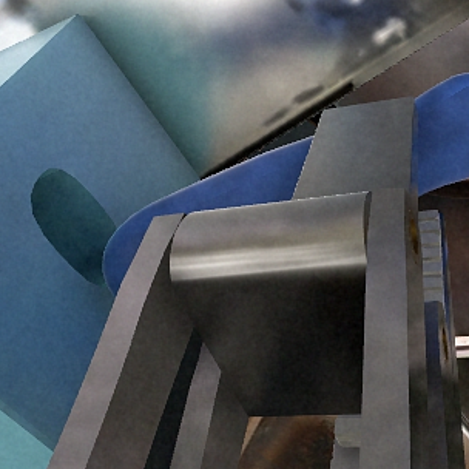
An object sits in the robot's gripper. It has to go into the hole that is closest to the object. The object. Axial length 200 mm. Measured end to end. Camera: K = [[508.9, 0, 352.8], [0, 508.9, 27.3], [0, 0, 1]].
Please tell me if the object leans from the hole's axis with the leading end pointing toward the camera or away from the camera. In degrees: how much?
toward, 14.0°
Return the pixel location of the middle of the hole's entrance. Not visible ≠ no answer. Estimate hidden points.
(81, 227)
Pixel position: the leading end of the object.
(113, 285)
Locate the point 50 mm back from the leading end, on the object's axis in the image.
(305, 198)
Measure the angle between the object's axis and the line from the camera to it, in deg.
69.9°
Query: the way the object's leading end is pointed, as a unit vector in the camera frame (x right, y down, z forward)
[-0.91, 0.36, -0.19]
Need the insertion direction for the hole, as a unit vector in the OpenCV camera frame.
[-0.91, 0.42, 0.04]
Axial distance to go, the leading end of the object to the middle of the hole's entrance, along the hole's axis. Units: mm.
4 mm
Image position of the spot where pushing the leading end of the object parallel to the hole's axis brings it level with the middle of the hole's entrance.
(98, 292)
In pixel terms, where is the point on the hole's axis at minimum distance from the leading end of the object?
(96, 220)
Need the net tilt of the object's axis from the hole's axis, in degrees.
14.1°
